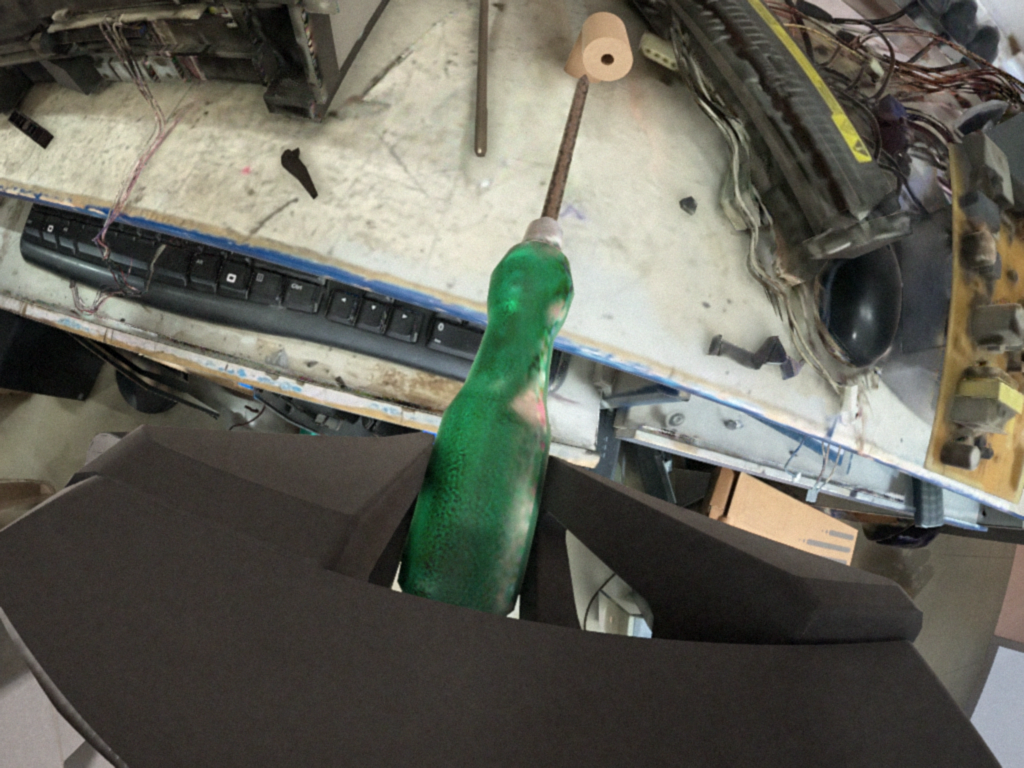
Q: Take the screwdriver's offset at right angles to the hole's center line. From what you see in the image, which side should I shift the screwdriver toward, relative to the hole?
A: The right
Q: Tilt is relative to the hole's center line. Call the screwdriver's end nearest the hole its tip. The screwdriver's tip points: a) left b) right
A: b
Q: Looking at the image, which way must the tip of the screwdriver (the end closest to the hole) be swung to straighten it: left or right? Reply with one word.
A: left
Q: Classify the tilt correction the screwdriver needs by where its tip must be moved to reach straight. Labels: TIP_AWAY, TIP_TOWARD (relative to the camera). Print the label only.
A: TIP_AWAY
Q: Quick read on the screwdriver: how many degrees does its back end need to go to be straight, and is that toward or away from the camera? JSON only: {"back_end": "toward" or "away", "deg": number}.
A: {"back_end": "toward", "deg": 4}
